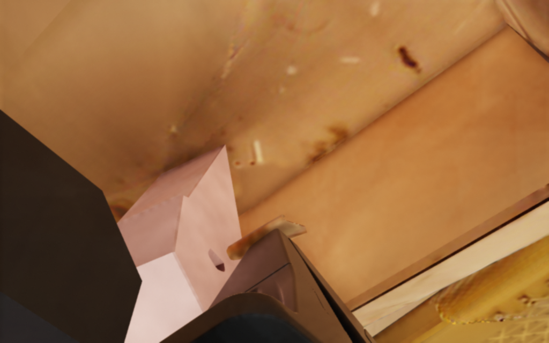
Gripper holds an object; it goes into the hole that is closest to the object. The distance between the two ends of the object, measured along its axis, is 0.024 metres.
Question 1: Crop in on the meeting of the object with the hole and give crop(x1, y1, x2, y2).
crop(180, 170, 350, 340)
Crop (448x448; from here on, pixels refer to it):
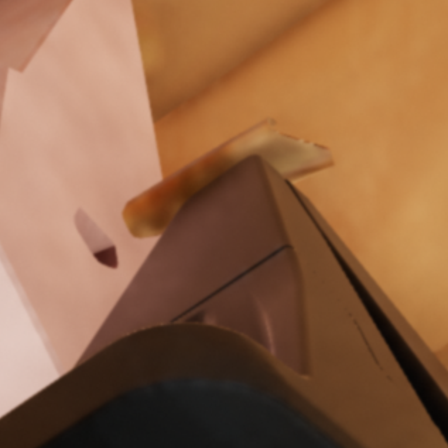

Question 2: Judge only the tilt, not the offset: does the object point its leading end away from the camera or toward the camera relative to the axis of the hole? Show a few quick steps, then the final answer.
Leading end at (127, 221)
20 mm back along its center line: (292, 152)
If it were straight, that would be at (288, 156)
The difference has a component of 5.3 px away from the camera
At about 2.88 px/mm, that's 5.3 / 2.88 = 1.8 mm
Its rear end leans asin(1.8 / 20) = 5° that way, so its leading end points toward the camera
So: toward

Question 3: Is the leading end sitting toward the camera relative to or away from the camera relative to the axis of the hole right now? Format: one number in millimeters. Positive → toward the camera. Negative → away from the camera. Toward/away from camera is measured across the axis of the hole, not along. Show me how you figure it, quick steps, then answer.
Leading end at (127, 221), hole at (96, 241)
Gap along the axis ≈ 4.4 mm
Pushed straight in, it lands at (93, 235)
Its miss has a component of 0.5 px toward the camera
Scale that way ≈ 4.02 px/mm
Offset = 0.5 / 4.02 = 0.1 mm
So: +0.1

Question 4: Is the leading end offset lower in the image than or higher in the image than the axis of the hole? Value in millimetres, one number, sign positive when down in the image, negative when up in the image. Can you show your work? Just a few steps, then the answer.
Leading end at (127, 221), hole at (96, 241)
Gap along the axis ≈ 4.4 mm
Pushed straight in, it lands at (93, 235)
Its miss has a component of 6.8 px up in the image
Scale that way ≈ 9.11 px/mm
Offset = 6.8 / 9.11 = 0.7 mm
So: -0.7
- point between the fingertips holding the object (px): (252, 191)
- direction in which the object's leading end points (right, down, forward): [-0.90, 0.40, 0.20]
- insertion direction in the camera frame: [-0.87, 0.39, 0.29]
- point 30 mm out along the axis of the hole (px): (338, 144)
